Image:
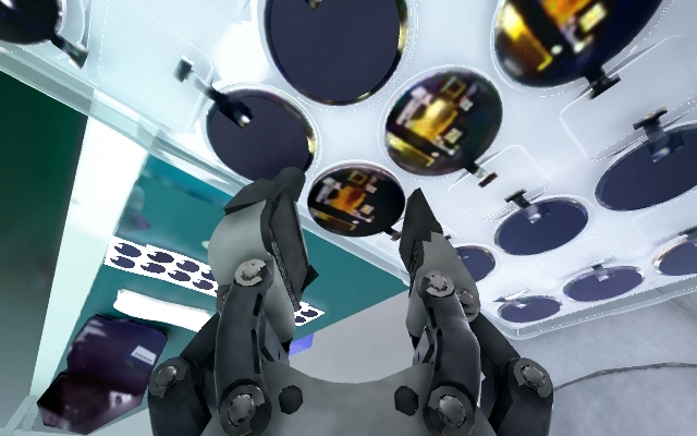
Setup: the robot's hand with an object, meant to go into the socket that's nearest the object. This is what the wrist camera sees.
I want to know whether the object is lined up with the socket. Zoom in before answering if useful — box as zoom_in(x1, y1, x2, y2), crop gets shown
zoom_in(260, 80, 450, 270)
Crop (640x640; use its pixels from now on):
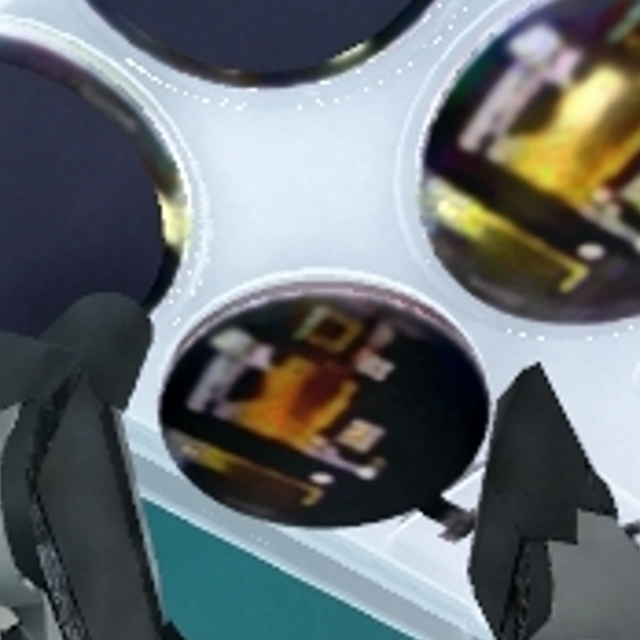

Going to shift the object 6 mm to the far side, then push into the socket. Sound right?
Yes. It's already straight, so go ahead.
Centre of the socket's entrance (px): (322, 411)
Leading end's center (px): (323, 411)
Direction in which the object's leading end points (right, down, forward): [0.01, -0.73, 0.68]
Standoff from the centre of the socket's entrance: 7 mm
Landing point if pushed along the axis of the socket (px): (323, 380)
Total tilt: 1°
